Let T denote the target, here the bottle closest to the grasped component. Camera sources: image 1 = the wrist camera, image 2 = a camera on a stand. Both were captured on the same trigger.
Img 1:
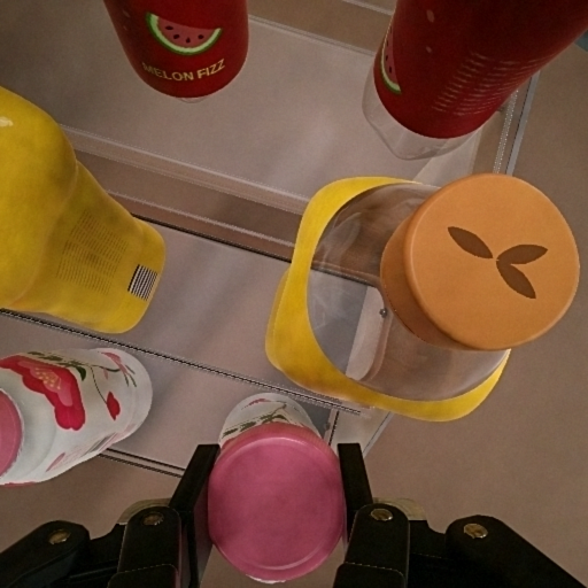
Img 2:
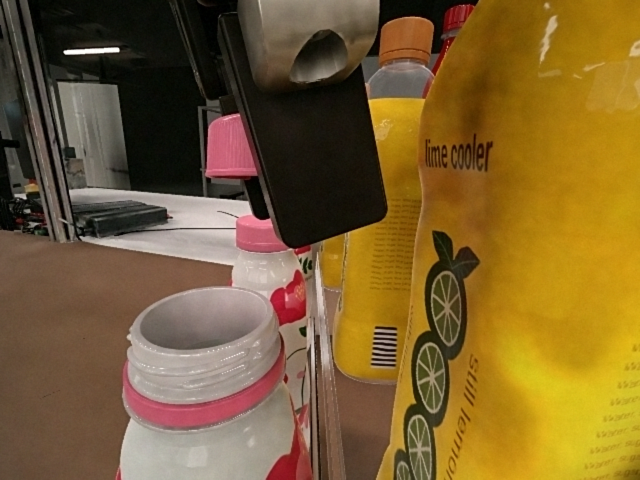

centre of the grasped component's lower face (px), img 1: (277, 494)
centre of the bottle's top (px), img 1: (274, 531)
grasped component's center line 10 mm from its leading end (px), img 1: (275, 504)
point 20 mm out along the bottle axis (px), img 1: (276, 553)
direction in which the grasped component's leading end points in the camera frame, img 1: [0.04, 0.12, 0.99]
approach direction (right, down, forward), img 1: [-0.06, 0.11, 0.99]
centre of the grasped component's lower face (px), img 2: (291, 178)
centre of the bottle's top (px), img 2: (207, 312)
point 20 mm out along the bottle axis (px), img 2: (202, 239)
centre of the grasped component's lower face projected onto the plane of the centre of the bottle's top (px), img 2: (290, 303)
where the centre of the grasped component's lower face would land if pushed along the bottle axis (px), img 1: (274, 467)
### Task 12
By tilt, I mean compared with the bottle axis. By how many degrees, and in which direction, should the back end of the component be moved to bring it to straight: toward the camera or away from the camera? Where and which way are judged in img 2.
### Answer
6°, toward the camera
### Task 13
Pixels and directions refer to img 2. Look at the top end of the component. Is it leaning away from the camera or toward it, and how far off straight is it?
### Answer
Away from the camera, 6 degrees
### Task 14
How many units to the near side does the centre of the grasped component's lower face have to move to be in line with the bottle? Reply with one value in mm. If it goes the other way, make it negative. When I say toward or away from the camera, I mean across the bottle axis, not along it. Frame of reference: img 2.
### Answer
2
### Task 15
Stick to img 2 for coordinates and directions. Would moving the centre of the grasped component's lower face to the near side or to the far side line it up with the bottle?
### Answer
near side
